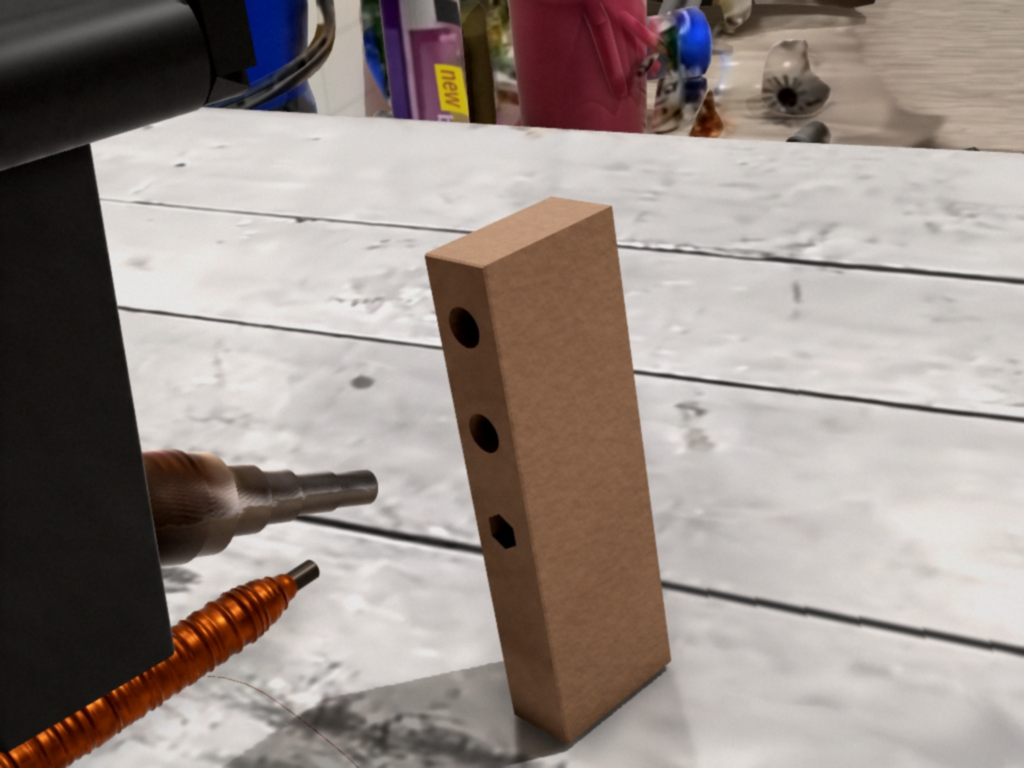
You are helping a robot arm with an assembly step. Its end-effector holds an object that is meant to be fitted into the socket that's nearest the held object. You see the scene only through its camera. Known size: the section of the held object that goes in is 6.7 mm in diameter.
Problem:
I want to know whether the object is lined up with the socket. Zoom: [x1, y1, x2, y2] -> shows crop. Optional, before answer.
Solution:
[170, 290, 540, 660]
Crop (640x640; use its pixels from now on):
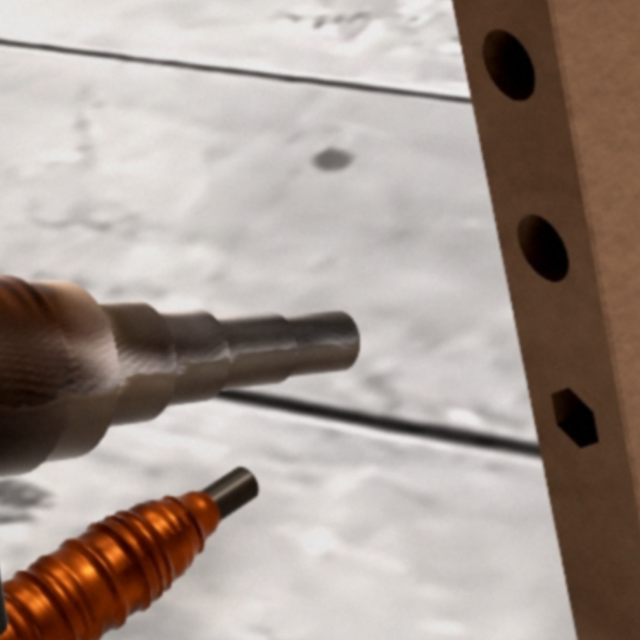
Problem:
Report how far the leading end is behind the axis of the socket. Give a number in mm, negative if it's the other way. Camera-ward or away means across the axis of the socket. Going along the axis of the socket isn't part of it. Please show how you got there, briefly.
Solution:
Leading end at (344, 340), socket at (542, 248)
Gap along the axis ≈ 26.1 mm
Pushed straight in, it lands at (542, 227)
Its miss has a component of 9.7 px toward the viewer
Scale that way ≈ 5.4 px/mm
Offset = 9.7 / 5.4 = 1.8 mm
So: -1.8
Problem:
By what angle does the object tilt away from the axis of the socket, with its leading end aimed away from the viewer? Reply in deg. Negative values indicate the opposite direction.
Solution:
18
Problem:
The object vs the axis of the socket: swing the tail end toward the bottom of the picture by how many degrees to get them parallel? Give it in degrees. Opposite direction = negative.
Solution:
17
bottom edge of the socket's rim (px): (561, 280)
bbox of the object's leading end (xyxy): [323, 310, 365, 370]
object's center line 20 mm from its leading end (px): (179, 357)
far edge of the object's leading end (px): (324, 348)
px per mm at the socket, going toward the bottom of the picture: 9.7
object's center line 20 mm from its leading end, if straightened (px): (173, 437)
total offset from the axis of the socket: 2.6 mm
